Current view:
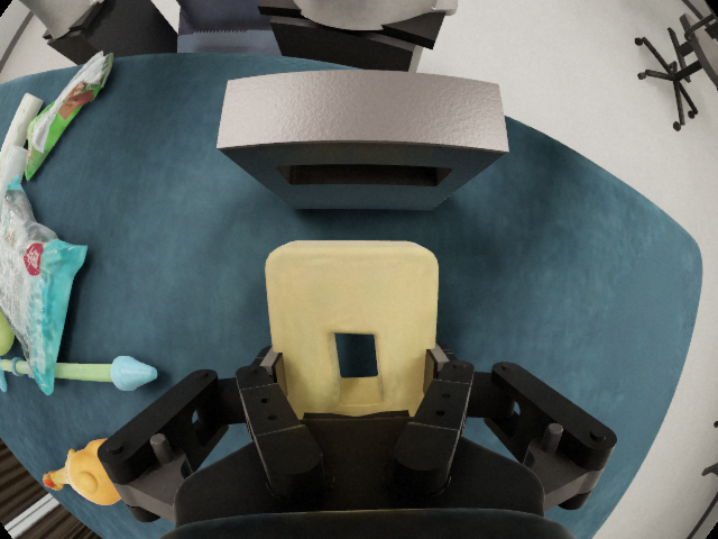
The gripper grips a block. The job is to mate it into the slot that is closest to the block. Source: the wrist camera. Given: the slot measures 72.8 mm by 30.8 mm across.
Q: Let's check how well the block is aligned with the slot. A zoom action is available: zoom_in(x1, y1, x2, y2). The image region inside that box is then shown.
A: zoom_in(130, 110, 540, 520)
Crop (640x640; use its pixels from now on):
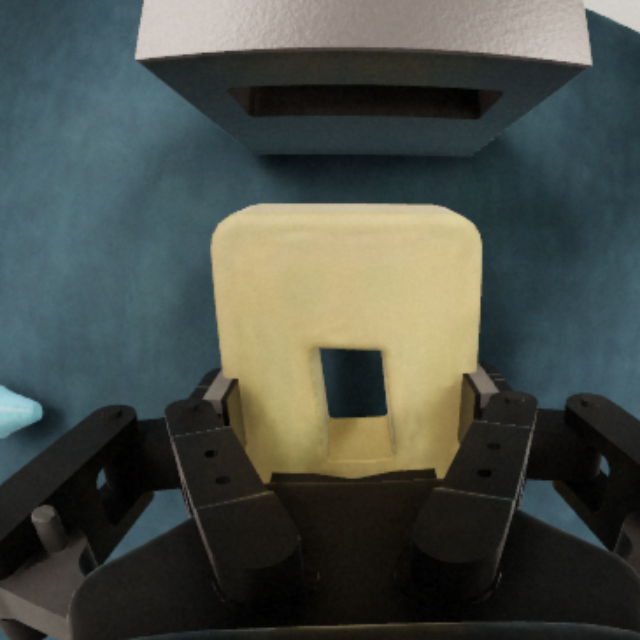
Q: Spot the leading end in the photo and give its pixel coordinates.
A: [346, 207]
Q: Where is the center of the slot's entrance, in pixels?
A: [365, 102]
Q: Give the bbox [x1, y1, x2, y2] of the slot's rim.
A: [224, 87, 506, 119]
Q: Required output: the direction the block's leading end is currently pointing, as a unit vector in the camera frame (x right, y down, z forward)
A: [0.01, -0.98, -0.18]
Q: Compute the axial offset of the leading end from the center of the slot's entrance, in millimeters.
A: 30
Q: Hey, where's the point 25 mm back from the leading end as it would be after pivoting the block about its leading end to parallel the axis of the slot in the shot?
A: [345, 296]
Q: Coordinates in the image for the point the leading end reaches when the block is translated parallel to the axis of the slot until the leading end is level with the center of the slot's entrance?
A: [348, 104]
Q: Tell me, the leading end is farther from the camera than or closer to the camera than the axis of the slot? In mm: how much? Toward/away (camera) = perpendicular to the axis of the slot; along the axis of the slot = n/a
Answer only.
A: 3 mm farther
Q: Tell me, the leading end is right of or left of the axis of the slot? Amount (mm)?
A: 5 mm left
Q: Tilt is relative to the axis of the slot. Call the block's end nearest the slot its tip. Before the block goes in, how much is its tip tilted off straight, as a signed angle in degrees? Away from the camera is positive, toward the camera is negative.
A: -9°
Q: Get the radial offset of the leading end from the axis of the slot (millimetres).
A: 5
